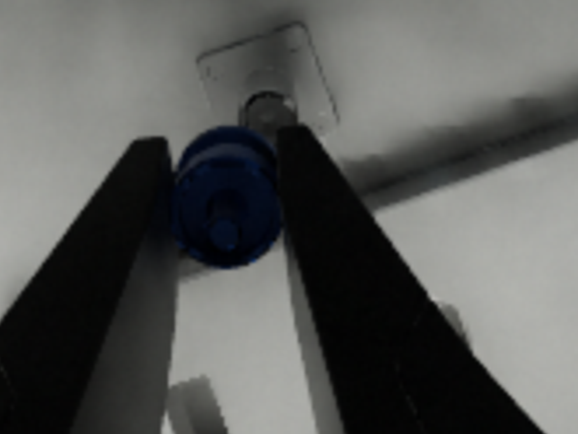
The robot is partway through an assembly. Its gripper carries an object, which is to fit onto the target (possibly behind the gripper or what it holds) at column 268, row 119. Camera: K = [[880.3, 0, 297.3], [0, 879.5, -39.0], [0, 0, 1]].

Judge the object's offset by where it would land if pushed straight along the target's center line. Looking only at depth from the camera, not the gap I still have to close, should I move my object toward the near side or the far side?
Toward the near side.
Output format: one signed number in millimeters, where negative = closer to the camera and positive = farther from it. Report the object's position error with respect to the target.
8.1
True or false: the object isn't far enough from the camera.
False
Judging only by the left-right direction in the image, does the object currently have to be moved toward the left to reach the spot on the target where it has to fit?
No
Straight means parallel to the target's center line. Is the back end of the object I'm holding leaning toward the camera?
Yes.
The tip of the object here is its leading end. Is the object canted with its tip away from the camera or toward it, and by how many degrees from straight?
Tip away from the camera, 2.0°
